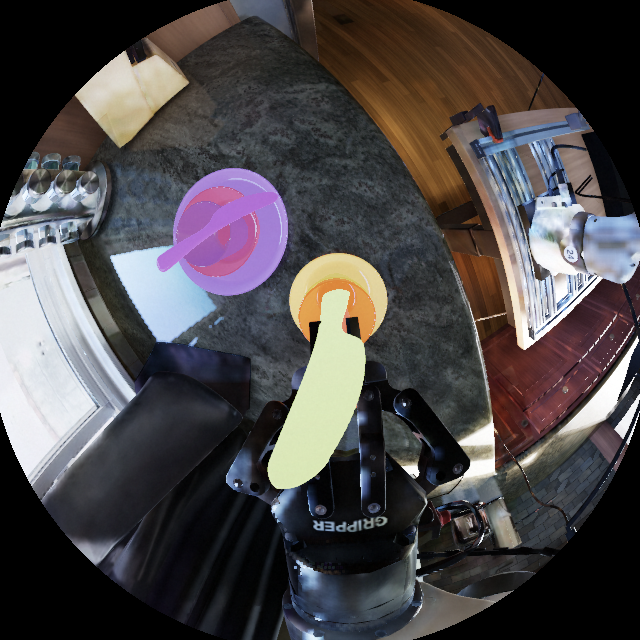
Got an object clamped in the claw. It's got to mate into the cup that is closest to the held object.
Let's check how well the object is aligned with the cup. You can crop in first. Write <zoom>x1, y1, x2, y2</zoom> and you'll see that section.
<zoom>190, 200, 430, 440</zoom>
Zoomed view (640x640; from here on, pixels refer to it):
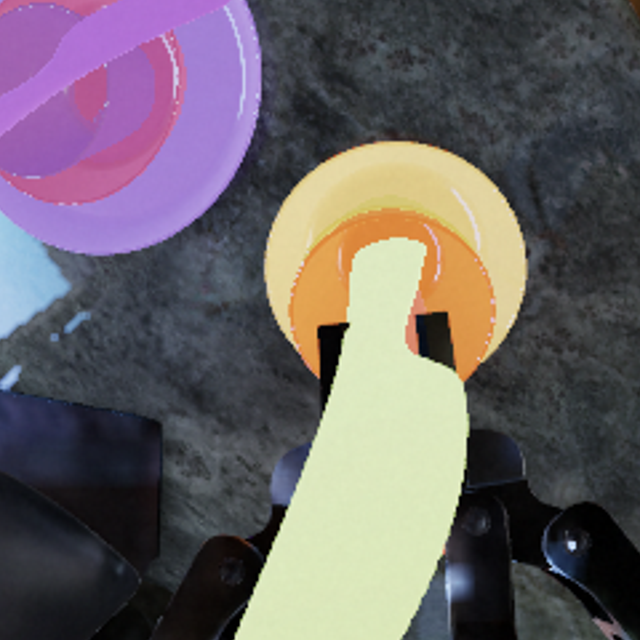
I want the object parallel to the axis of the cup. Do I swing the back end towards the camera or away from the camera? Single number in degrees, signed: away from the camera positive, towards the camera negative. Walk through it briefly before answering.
If it were straight, the object would be seen about 13° from end-on
It's seen about 13° from end-on
Its back end leans 13 - 13 = 0°
Final answer: 0
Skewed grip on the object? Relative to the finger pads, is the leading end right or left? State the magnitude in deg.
right, 3 degrees
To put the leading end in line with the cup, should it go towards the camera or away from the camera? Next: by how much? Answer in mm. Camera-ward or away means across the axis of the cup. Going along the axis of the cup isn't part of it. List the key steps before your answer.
Leading end at (392, 243), cup at (392, 316)
Gap along the axis ≈ 12.1 mm
Pushed straight in, it lands at (391, 235)
Its miss has a component of 81.4 px towards the camera
Scale that way ≈ 2.68 px/mm
Offset = 81.4 / 2.68 = 30.4 mm
Final answer: away, 30.4 mm
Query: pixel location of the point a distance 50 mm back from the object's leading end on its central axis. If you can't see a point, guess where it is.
(384, 287)
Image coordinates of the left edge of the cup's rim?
(294, 322)
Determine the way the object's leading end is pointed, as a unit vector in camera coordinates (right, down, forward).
[0.11, -0.34, 0.93]
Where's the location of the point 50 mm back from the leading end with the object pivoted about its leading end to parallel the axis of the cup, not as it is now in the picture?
(396, 287)
